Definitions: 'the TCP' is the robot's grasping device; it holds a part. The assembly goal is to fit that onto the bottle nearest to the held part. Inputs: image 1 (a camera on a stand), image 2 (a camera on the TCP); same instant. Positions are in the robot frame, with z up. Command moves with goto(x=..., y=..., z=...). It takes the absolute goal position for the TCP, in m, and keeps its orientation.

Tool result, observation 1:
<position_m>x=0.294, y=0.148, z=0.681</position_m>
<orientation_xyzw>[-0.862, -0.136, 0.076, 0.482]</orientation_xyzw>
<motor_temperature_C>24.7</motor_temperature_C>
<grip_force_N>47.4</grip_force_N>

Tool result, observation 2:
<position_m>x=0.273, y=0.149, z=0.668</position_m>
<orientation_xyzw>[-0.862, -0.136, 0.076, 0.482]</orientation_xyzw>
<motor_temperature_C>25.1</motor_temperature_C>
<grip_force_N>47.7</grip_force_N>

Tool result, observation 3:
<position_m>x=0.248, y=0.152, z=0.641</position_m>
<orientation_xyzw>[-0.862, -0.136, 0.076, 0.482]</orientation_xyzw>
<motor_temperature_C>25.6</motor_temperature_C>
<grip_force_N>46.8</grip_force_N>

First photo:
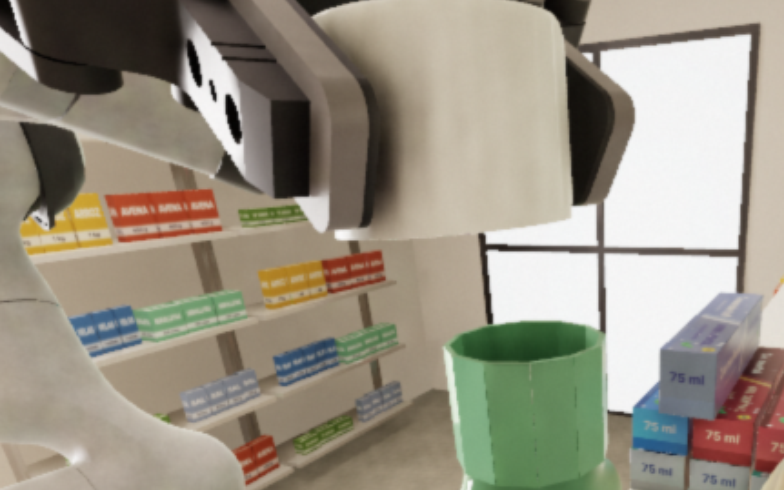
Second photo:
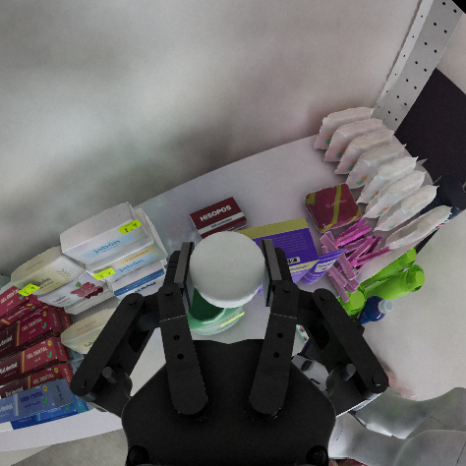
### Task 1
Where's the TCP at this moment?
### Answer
x=0.248, y=0.152, z=0.641
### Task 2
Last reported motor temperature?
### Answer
25.6 C
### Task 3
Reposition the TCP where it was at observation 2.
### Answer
goto(x=0.273, y=0.149, z=0.668)
